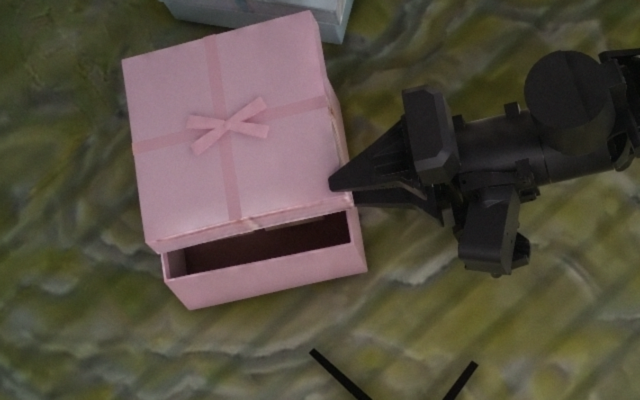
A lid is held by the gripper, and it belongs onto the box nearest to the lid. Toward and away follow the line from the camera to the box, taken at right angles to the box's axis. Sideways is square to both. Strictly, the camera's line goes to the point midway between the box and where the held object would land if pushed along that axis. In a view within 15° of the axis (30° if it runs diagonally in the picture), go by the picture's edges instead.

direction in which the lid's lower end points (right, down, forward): [0.23, 0.31, 0.92]
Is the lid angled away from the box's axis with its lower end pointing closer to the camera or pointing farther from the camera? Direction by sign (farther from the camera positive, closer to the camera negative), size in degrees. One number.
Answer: -2
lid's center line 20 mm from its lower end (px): (233, 129)
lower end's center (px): (240, 138)
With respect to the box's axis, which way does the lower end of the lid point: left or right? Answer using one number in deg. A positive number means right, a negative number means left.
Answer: 3
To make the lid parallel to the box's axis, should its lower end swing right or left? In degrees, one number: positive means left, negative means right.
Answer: 3
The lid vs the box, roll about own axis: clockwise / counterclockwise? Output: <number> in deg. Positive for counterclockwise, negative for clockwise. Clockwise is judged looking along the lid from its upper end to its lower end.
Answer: 1
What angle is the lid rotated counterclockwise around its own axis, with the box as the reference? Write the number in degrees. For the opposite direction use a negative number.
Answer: 1
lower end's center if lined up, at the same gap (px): (241, 169)
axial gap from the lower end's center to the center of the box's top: 11 mm
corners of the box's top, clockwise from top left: (138, 105), (324, 65), (354, 244), (162, 283)
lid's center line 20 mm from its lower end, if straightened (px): (235, 129)
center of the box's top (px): (244, 173)
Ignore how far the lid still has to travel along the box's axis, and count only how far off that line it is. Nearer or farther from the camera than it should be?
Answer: farther
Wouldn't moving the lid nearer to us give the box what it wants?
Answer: Yes
